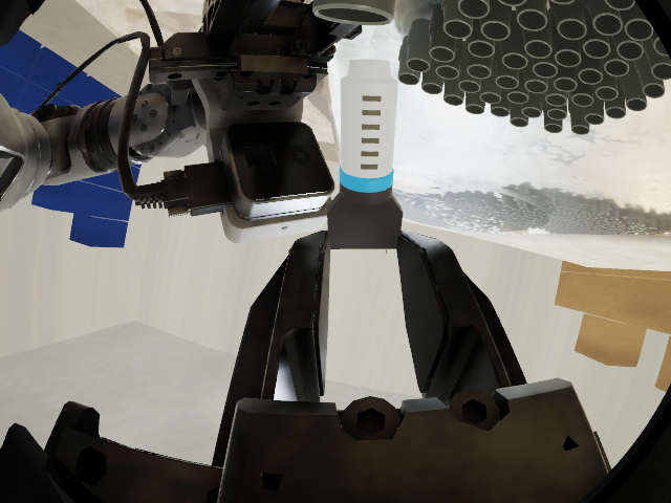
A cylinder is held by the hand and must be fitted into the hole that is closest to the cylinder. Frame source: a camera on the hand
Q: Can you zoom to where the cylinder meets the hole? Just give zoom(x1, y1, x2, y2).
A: zoom(140, 0, 480, 340)
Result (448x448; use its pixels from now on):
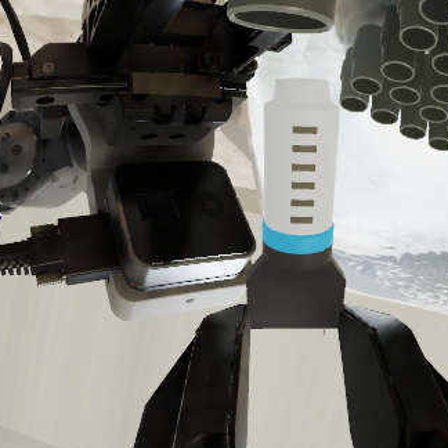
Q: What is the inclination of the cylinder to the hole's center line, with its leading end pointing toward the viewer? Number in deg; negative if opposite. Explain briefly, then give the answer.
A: If it were straight, the cylinder would be seen about 85° from end-on
It's seen about 95° from end-on
Its tail end leans 95 - 85 = 10° away from the viewer, so its leading end points toward the viewer
Answer: 10
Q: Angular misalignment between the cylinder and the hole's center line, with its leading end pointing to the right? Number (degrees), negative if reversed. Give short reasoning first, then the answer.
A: Leading end at (302, 79)
50 mm back along its center line: (295, 297)
If it were straight, that would be at (273, 313)
The difference has a component of 20.9 px to the right
At about 4.32 px/mm, that's 20.9 / 4.32 = 4.8 mm
Its tail end leans asin(4.8 / 50) = 6° that way, so its leading end points to the left
Answer: -6
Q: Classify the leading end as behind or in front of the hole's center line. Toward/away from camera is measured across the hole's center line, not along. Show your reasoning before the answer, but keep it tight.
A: Leading end at (302, 79), hole at (280, 22)
Gap along the axis ≈ 11.9 mm
Pushed straight in, it lands at (309, 21)
Its miss has a component of 4.0 px toward the viewer
Scale that way ≈ 1.06 px/mm
Offset = 4.0 / 1.06 = 3.8 mm
Answer: in front
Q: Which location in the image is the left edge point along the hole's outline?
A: (232, 19)
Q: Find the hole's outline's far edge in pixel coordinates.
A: (280, 31)
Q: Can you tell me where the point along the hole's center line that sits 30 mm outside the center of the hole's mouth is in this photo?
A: (264, 164)
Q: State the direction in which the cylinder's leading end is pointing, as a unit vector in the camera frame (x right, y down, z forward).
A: [-0.01, -0.78, -0.63]
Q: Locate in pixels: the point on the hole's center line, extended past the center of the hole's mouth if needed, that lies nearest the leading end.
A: (273, 78)
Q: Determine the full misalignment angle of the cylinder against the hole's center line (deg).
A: 11°
